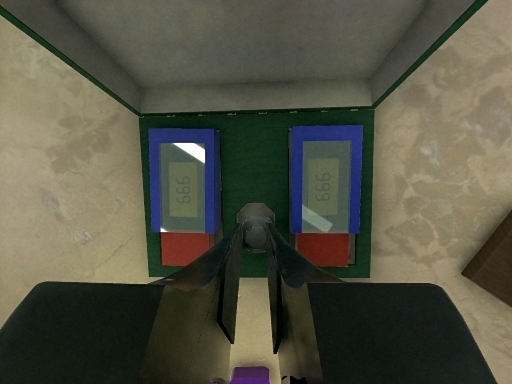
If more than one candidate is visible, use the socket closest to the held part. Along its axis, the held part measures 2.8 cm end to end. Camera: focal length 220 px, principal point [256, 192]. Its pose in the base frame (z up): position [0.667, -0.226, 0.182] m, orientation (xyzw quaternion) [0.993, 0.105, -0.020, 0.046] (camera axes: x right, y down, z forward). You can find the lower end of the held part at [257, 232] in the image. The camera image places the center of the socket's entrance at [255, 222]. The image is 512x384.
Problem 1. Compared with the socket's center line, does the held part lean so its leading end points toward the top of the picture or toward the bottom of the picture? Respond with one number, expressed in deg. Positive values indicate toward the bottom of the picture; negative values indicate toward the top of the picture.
8.8

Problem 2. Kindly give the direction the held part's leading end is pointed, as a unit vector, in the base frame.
[0.02, -0.15, -0.99]

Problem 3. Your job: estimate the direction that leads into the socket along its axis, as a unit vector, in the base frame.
[0.00, 0.00, -1.00]

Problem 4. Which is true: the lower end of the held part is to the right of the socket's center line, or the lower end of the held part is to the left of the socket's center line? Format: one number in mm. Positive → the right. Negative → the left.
2.0

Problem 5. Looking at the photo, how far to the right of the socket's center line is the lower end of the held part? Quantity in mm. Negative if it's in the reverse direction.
2.0

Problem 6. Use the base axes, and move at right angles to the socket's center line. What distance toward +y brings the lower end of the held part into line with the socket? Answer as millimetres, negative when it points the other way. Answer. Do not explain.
6.6

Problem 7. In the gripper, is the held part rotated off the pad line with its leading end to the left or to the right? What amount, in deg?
0.0 degrees

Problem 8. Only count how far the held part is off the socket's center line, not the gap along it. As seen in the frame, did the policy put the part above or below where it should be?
Below

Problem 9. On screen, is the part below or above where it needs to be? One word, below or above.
below

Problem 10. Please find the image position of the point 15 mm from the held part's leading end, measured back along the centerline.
[257, 234]

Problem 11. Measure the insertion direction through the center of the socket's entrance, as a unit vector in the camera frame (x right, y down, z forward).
[0.05, -0.09, 1.00]

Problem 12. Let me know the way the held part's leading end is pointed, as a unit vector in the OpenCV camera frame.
[0.03, 0.07, 1.00]

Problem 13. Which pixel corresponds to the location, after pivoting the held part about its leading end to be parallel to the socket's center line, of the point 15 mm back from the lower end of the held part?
[257, 238]

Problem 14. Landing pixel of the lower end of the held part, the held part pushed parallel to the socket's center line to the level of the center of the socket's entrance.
[258, 231]
